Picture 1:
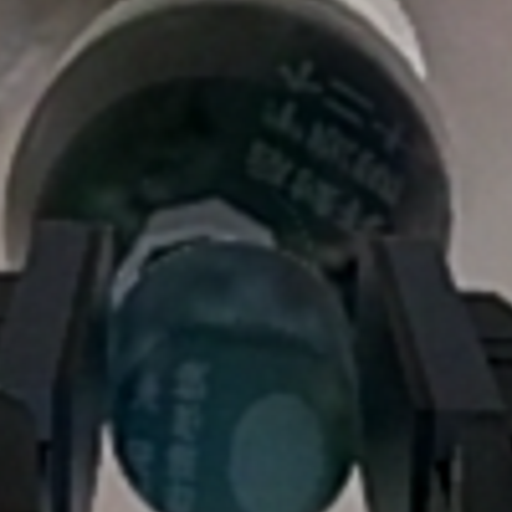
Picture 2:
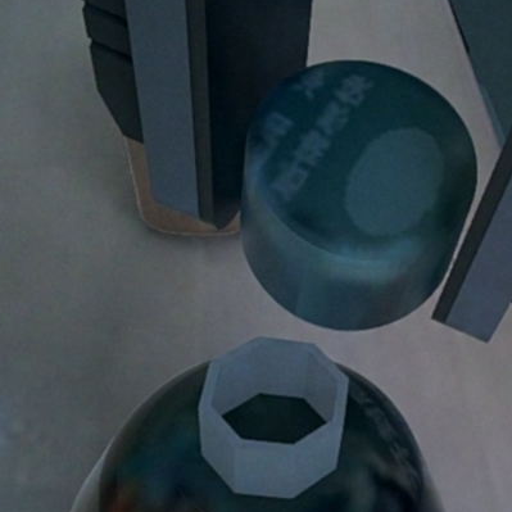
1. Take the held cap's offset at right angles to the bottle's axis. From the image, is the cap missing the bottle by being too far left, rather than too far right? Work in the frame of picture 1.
No

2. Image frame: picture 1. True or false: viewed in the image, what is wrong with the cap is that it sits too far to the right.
True

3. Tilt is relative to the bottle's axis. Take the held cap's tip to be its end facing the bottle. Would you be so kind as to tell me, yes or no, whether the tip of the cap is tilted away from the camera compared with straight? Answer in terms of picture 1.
No

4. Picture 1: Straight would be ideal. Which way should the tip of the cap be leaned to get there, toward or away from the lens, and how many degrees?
Away from the lens, 12°

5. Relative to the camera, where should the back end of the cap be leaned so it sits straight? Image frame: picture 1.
Toward the camera

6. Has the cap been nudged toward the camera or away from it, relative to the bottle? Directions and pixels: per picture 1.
Toward it

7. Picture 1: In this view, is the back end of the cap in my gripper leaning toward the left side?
No

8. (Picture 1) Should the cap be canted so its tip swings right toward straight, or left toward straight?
Right
